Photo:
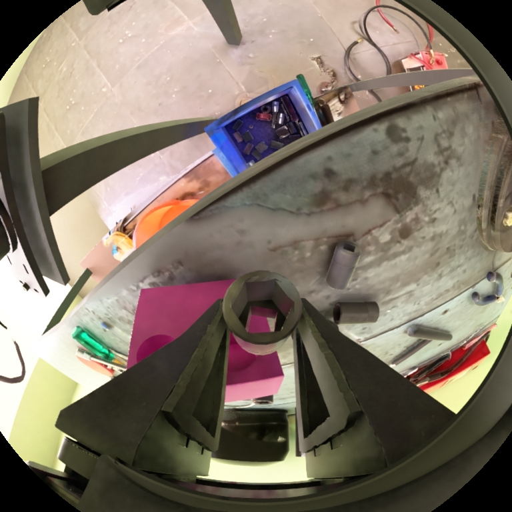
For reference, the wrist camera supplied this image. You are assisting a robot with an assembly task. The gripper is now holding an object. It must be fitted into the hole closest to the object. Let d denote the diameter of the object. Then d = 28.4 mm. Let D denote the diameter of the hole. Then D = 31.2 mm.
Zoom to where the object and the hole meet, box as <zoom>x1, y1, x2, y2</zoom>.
<zoom>160, 210, 350, 400</zoom>
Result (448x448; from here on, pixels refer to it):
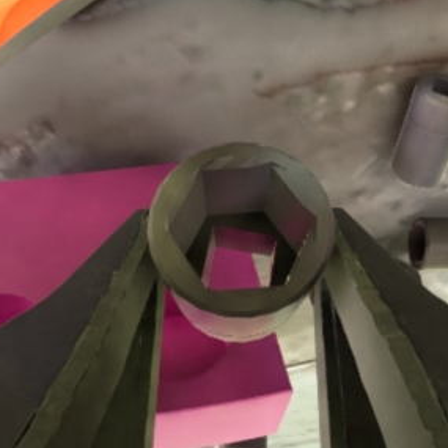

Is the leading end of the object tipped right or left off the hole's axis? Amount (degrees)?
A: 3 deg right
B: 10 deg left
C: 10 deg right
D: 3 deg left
A

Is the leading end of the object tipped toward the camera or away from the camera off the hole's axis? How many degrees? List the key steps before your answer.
Leading end at (238, 278)
30 mm back along its center line: (240, 239)
If it were straight, that would be at (244, 185)
The difference has a component of 46.1 px toward the camera
At about 4.47 px/mm, that's 46.1 / 4.47 = 10.3 mm
Its tail end leans asin(10.3 / 30) = 20° that way, so its leading end points away from the camera
Answer: Away, 20 deg

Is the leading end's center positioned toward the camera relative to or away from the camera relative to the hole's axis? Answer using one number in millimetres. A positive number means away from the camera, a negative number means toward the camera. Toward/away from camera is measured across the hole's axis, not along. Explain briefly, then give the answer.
Leading end at (238, 278), hole at (171, 326)
Gap along the axis ≈ 25.3 mm
Pushed straight in, it lands at (234, 330)
Its miss has a component of 5.8 px toward the camera
Scale that way ≈ 3.33 px/mm
Offset = 5.8 / 3.33 = 1.7 mm
Answer: -1.7

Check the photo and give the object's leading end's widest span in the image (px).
130 px

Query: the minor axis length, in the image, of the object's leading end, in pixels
123 px

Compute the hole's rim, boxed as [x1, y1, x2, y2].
[111, 277, 232, 381]

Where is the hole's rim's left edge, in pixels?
(111, 325)

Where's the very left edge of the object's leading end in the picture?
(173, 281)

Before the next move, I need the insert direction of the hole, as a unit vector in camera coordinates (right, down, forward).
[-0.02, 0.79, 0.61]

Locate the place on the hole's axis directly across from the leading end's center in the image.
(164, 274)
